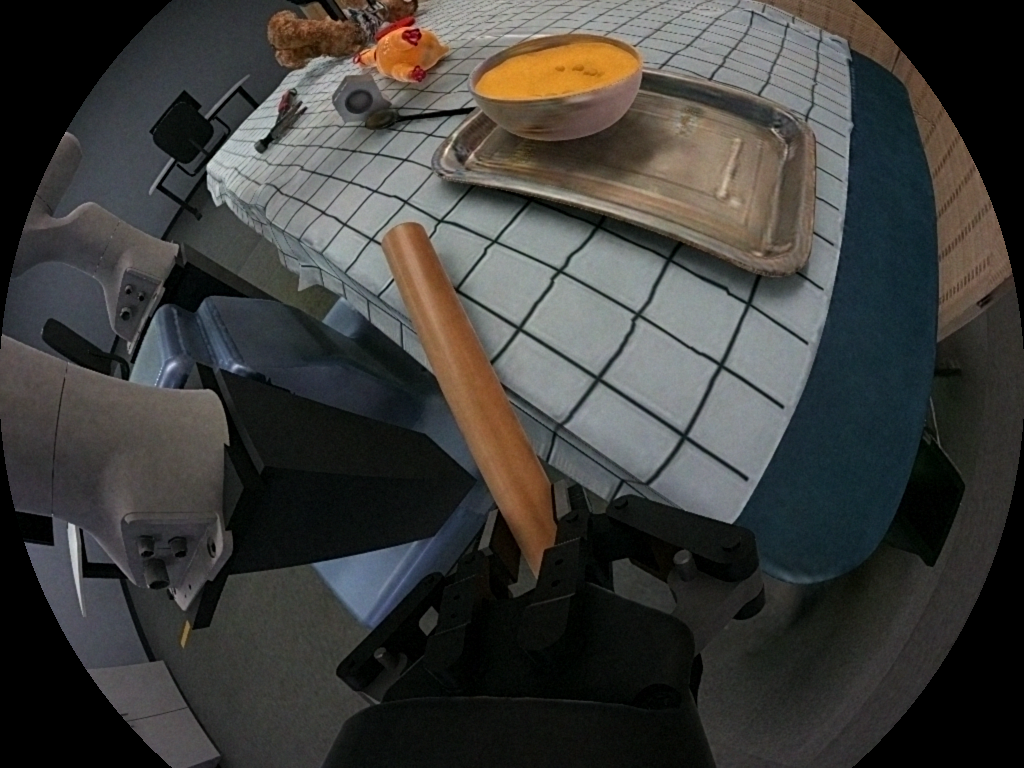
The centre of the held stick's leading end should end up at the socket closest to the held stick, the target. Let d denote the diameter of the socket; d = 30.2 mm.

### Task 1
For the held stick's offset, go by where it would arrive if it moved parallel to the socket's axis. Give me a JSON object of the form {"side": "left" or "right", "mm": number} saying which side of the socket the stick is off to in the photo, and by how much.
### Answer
{"side": "right", "mm": 1.7}
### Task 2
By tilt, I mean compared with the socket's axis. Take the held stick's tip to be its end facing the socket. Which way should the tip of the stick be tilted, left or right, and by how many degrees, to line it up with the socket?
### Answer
Right, 4 degrees
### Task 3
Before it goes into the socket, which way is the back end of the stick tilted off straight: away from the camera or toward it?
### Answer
The back end is tilted 12° away from the camera.
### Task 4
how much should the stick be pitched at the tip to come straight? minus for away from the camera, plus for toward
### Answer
-12°
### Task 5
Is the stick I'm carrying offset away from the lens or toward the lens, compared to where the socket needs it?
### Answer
It's offset away from the lens.
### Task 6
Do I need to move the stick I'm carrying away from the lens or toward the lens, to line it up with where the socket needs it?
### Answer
I need to move it toward the lens.
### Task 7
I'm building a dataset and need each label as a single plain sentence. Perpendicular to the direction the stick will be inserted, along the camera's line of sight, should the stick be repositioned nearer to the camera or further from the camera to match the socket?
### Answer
It should be repositioned nearer to the camera.
